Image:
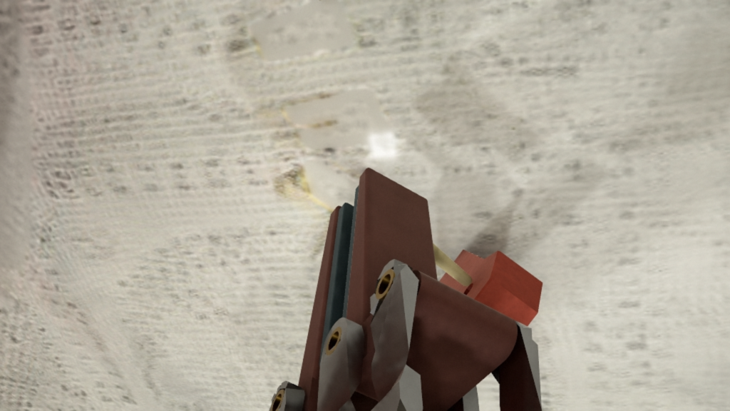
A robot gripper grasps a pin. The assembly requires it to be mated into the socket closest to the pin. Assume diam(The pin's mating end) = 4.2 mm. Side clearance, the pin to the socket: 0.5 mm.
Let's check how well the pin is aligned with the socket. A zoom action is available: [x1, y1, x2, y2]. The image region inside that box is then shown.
[400, 230, 500, 330]
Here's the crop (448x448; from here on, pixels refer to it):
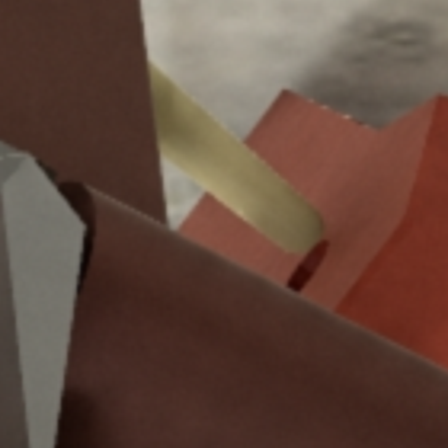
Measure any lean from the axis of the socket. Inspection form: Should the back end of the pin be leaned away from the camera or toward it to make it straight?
The back end should be leaned 6° away from the camera.
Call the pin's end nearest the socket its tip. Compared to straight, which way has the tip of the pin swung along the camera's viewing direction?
Away from the camera
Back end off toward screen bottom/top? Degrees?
Toward screen top, 3°
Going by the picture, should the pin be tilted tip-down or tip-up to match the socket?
tip-up
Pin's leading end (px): (312, 239)
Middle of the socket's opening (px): (304, 271)
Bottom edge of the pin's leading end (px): (295, 260)
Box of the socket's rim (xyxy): [280, 239, 329, 303]
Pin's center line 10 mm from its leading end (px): (199, 145)
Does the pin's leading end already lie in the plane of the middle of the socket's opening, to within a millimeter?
Yes
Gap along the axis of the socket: 0.1 cm
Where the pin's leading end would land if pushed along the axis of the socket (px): (322, 246)
